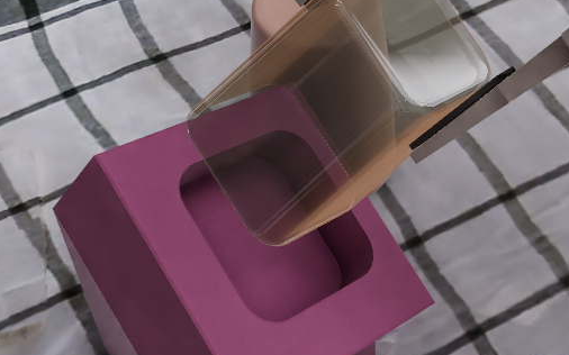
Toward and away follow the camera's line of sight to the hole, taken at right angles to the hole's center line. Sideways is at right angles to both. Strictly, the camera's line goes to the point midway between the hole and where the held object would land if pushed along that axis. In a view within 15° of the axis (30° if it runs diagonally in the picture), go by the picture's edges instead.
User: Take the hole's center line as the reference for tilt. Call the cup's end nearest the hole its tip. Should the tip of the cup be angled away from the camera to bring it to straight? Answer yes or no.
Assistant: yes

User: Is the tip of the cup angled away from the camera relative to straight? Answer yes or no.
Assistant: no

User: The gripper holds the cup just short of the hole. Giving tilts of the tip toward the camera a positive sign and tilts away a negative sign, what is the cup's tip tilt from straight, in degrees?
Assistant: +4°

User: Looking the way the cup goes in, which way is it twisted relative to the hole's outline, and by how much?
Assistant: Counterclockwise, 2°

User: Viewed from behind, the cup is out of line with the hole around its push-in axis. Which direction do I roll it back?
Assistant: Clockwise

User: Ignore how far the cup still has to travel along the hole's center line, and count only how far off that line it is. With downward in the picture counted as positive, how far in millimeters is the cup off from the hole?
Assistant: -19.2 mm

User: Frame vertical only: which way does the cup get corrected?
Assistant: Toward the bottom

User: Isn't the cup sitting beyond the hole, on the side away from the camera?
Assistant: Yes
